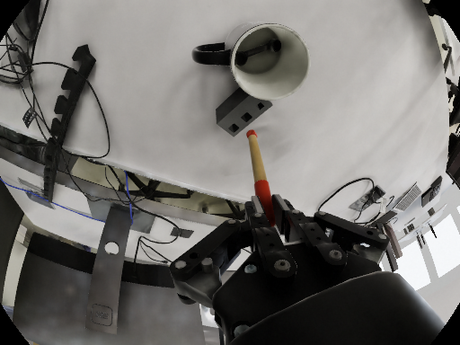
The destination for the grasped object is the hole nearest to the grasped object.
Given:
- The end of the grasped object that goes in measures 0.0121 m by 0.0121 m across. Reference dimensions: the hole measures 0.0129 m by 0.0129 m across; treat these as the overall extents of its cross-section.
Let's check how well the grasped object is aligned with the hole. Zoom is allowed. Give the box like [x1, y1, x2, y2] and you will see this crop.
[200, 90, 300, 190]
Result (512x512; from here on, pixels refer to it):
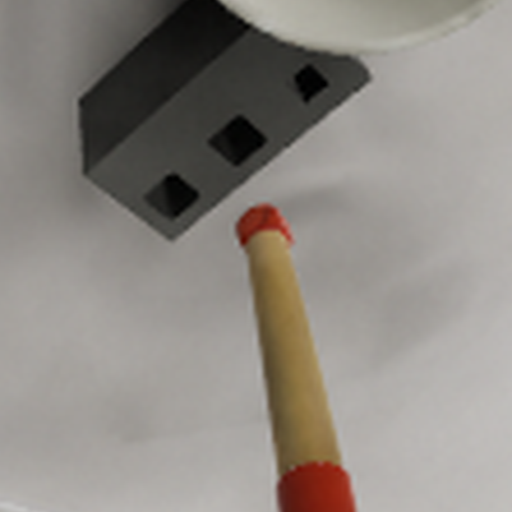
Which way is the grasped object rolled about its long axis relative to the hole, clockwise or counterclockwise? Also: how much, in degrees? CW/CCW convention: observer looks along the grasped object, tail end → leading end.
Hard to tell from this view: probably between 15 degrees clockwise and 15 degrees counterclockwise. I'd look again from closer, or from another side.
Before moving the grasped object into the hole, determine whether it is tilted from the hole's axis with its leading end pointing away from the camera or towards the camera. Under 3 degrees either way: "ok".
ok
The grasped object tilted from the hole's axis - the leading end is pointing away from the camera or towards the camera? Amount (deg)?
towards, 1 degree
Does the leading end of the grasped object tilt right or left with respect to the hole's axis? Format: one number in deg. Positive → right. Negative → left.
3
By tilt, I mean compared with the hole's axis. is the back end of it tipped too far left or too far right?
left
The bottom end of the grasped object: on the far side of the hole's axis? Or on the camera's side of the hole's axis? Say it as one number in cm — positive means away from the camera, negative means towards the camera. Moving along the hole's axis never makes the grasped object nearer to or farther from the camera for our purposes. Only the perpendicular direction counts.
0.77
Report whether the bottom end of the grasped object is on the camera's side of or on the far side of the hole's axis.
far side
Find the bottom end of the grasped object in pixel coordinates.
(261, 218)
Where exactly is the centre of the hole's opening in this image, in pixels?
(237, 141)
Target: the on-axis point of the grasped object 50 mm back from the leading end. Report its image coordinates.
(288, 353)
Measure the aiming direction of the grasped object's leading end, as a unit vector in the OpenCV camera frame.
[-0.04, -0.76, 0.64]
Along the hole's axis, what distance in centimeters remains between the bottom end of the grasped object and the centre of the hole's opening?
2.78 cm
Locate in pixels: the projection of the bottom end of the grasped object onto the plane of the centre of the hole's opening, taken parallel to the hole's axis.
(244, 163)
